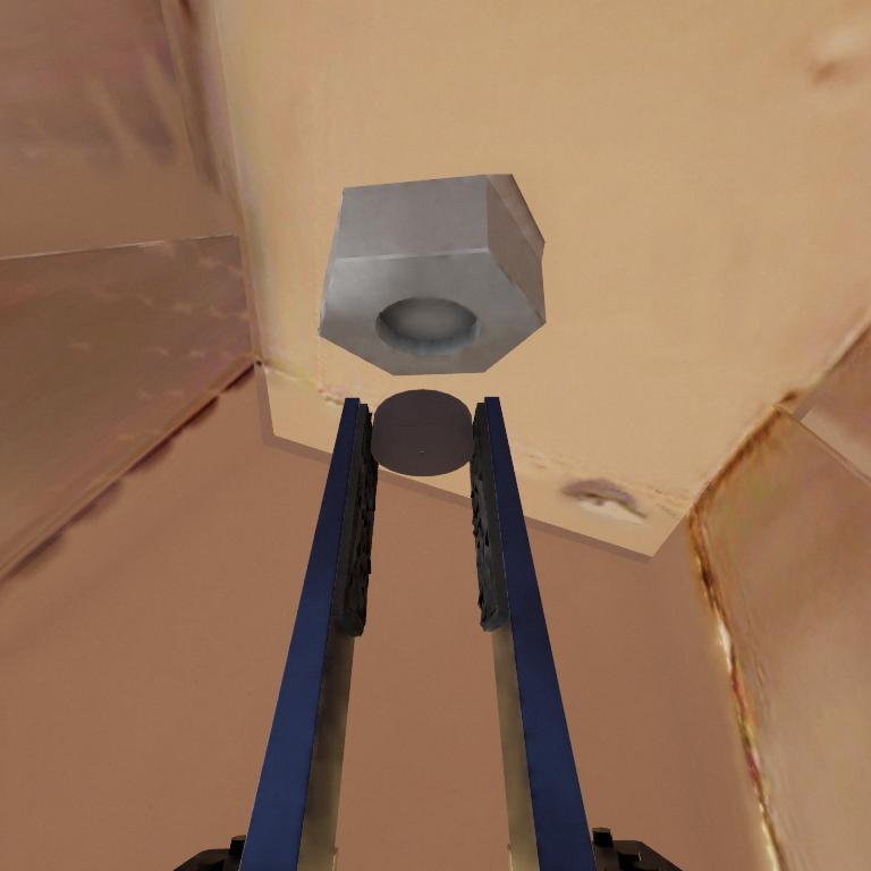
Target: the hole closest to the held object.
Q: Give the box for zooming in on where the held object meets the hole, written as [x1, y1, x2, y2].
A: [260, 220, 540, 500]
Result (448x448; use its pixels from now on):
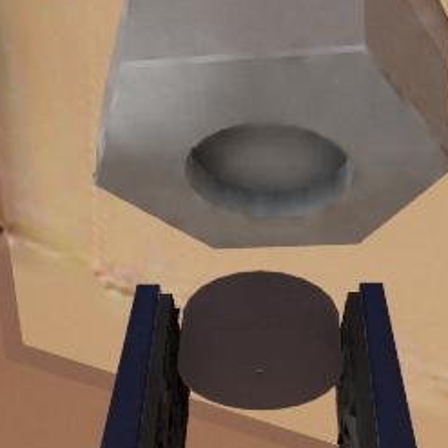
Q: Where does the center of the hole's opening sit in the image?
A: (268, 176)
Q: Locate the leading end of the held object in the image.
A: (261, 320)
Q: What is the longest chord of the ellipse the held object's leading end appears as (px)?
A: 157 px
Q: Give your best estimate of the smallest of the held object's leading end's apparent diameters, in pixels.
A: 94 px
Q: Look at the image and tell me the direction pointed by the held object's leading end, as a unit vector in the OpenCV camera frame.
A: [-0.01, -0.83, 0.56]
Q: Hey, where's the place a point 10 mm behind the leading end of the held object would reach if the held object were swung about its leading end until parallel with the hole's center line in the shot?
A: (259, 374)
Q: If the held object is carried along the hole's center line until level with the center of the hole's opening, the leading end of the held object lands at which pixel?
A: (265, 175)
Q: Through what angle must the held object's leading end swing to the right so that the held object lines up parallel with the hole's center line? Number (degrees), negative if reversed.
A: 1
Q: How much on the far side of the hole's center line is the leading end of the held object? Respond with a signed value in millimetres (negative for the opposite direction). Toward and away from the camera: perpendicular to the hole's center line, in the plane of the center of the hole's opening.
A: -0.3
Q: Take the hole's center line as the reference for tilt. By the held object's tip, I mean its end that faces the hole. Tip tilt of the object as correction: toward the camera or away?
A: As correction, the tip should be tilted 17° toward the camera.
